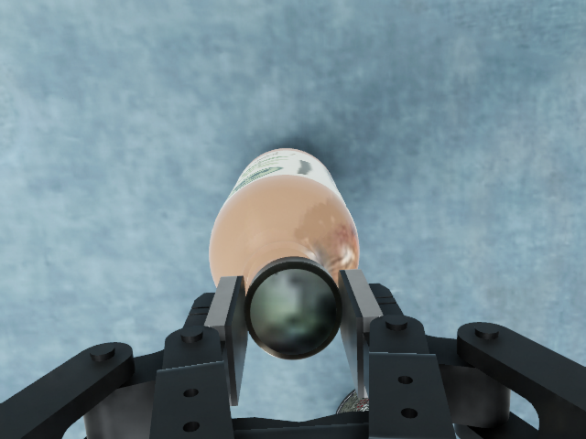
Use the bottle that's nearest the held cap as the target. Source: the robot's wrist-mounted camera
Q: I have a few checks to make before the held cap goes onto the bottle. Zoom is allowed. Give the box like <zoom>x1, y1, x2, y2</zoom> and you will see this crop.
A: <zoom>220, 230, 410, 420</zoom>
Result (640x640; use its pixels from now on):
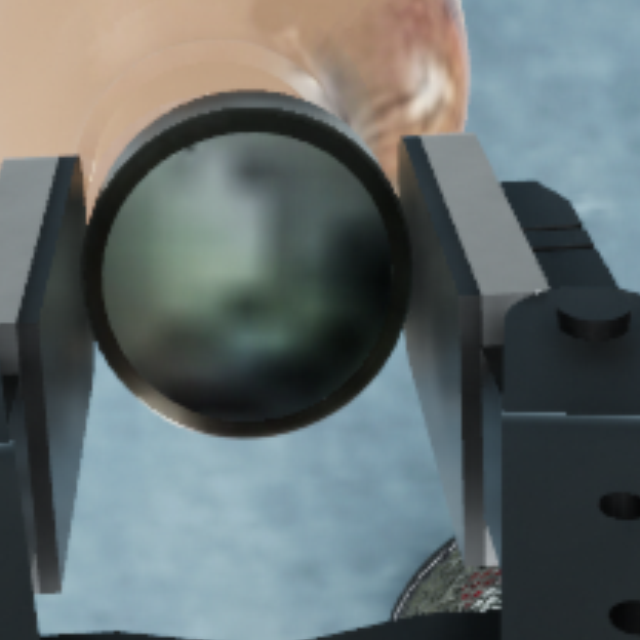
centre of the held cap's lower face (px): (245, 242)
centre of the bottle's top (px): (214, 217)
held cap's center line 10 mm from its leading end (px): (244, 264)
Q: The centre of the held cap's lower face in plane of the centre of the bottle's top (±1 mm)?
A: no
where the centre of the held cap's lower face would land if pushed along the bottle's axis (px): (244, 211)
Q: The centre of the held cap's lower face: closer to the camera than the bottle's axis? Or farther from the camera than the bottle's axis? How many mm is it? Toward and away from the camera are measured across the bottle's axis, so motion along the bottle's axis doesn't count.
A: closer, 0.7 mm
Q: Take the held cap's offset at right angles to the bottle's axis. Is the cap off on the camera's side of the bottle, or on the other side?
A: the camera's side
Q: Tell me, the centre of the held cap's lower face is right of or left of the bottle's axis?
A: right
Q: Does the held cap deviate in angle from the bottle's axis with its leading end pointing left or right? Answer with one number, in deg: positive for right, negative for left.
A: 1
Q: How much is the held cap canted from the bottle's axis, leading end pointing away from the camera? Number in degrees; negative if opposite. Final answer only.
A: 11
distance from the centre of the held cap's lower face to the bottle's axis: 3.2 mm
